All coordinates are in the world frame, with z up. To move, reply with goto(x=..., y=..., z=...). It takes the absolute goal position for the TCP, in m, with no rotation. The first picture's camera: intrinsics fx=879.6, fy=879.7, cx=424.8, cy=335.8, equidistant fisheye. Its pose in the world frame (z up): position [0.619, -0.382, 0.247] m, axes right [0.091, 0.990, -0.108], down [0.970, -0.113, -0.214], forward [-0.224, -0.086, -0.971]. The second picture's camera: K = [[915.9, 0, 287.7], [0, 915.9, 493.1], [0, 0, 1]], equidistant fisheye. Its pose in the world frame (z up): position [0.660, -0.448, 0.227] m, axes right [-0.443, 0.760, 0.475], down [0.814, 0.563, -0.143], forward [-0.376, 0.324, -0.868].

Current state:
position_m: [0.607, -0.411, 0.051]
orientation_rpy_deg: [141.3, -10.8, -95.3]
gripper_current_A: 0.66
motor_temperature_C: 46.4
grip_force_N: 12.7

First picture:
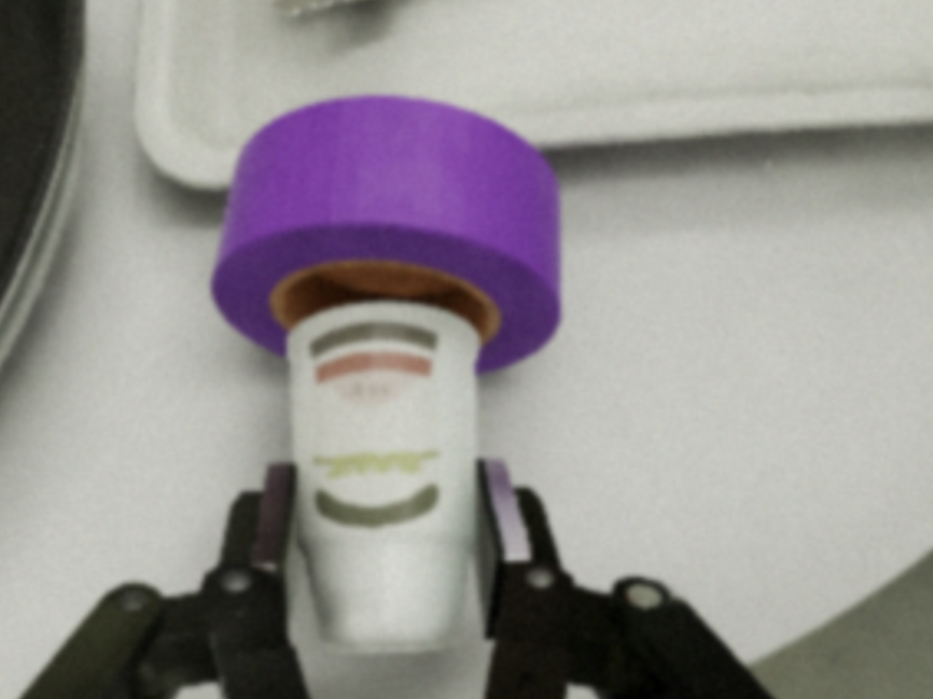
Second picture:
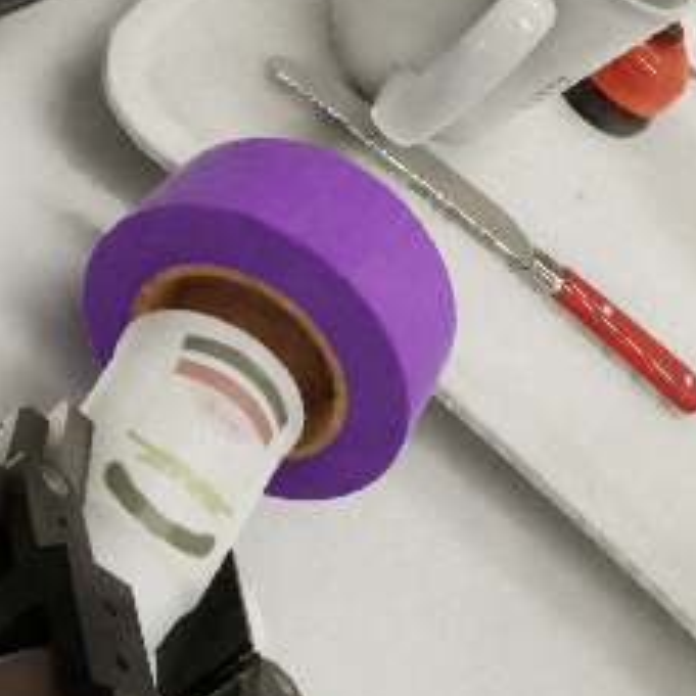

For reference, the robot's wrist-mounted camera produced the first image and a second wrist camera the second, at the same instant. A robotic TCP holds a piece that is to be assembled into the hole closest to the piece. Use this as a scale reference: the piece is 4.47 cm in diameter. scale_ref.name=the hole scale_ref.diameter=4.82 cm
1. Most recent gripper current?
0.66 A
